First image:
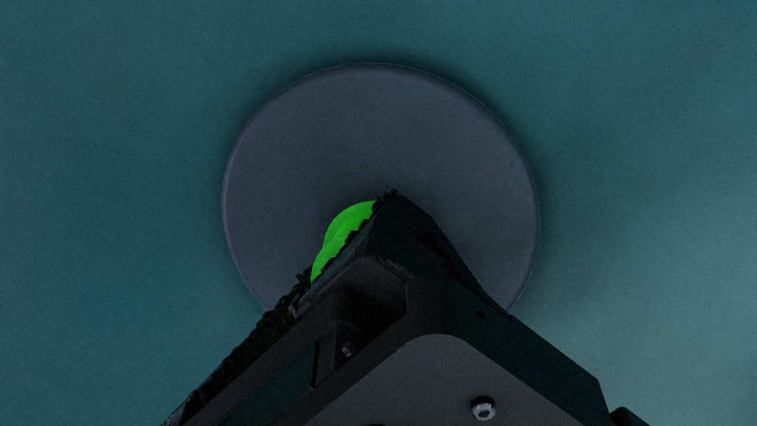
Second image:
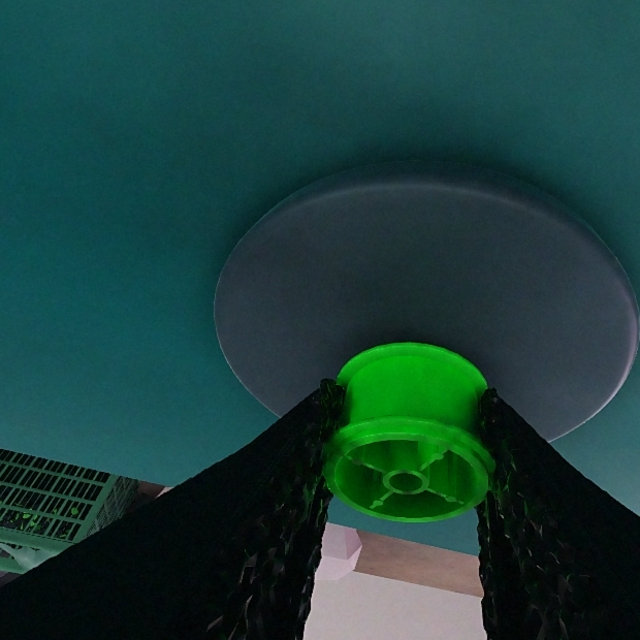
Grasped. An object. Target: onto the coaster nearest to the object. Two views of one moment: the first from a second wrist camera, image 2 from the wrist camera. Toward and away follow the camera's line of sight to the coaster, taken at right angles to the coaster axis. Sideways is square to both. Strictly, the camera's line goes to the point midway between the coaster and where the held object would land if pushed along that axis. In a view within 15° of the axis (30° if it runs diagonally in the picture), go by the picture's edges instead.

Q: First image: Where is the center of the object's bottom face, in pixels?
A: (380, 249)
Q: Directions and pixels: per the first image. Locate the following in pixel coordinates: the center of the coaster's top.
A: (372, 230)
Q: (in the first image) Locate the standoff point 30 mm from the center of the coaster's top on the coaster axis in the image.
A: (351, 273)
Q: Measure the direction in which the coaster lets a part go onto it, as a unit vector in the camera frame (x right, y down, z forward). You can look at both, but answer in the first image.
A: [0.18, -0.37, 0.91]
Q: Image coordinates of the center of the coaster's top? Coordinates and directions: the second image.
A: (418, 373)
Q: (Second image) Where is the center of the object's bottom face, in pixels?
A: (411, 392)
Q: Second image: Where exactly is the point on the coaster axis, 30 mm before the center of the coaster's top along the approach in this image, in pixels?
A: (410, 494)
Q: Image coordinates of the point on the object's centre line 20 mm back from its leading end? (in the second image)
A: (406, 474)
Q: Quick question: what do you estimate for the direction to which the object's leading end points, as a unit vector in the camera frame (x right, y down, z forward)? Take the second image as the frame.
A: [0.06, -0.62, 0.78]
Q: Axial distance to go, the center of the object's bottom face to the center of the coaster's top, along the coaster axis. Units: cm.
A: 0.90 cm
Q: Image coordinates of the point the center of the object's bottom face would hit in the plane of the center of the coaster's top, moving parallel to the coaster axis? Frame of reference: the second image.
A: (414, 361)
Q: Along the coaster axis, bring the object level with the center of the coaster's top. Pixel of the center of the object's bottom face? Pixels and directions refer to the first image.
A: (385, 237)
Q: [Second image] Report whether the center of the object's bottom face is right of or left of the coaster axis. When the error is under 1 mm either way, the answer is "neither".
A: left
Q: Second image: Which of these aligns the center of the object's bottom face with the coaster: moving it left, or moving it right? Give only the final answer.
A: right
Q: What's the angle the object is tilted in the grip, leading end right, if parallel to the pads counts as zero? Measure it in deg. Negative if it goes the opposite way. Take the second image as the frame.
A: 0.6
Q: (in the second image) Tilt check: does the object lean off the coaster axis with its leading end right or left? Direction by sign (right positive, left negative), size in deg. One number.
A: -0.7
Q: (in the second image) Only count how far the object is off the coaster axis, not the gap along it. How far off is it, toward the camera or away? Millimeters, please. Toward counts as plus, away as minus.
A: +4.5 mm
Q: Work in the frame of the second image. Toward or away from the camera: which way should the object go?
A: Away from the camera
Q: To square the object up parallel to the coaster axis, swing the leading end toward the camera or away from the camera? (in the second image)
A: toward
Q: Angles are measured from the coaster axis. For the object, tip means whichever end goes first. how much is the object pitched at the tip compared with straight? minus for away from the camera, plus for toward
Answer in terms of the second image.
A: -5.3°
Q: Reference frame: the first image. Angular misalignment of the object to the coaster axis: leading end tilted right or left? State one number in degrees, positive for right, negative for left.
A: -4.7
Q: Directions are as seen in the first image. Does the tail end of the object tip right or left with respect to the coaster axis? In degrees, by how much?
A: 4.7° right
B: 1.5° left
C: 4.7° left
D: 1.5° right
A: A
